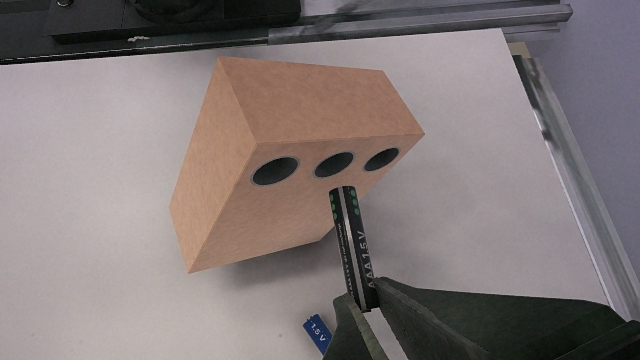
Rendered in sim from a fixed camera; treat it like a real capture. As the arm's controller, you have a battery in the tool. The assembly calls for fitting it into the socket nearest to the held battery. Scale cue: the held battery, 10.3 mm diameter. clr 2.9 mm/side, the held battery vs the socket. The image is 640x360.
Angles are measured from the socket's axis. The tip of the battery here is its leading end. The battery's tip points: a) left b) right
b
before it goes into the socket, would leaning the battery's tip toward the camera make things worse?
yes
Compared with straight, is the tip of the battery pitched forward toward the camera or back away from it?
The tip is pitched forward toward the camera.
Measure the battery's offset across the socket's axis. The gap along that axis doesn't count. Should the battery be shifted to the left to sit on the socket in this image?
No
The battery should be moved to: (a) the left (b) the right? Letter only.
b
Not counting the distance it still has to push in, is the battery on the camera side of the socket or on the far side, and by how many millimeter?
On the far side, 2.4 mm.
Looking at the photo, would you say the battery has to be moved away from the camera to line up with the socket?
No
